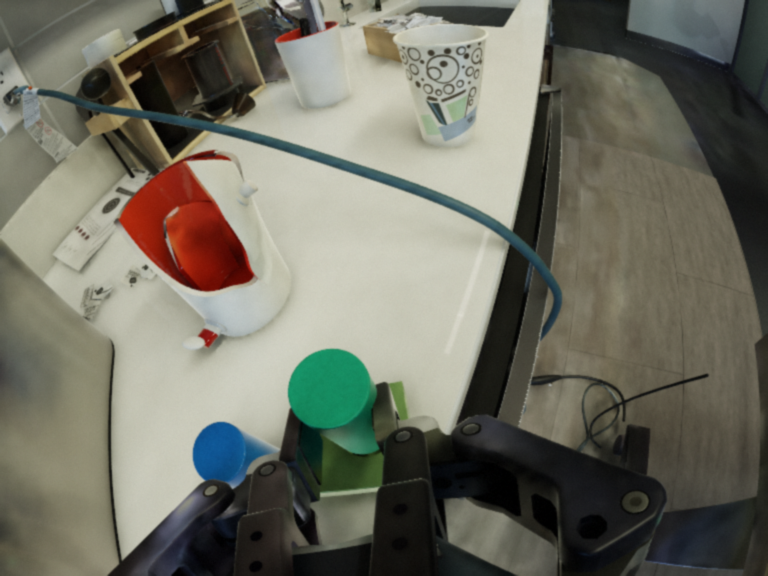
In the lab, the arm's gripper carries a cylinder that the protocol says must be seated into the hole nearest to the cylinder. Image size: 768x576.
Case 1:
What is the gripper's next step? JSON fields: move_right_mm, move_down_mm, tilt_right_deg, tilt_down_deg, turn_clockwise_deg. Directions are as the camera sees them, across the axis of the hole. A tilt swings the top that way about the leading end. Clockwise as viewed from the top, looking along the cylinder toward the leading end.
{"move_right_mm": 0.1, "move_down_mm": -0.3, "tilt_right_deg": -1, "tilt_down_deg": -2, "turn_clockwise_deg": 0}
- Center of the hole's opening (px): (365, 427)
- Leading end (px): (363, 425)
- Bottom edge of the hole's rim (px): (365, 456)
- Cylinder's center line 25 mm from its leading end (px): (351, 413)
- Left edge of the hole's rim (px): (336, 428)
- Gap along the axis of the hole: 6 mm
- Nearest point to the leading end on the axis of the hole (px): (363, 424)
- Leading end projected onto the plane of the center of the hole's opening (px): (365, 428)
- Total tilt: 2°
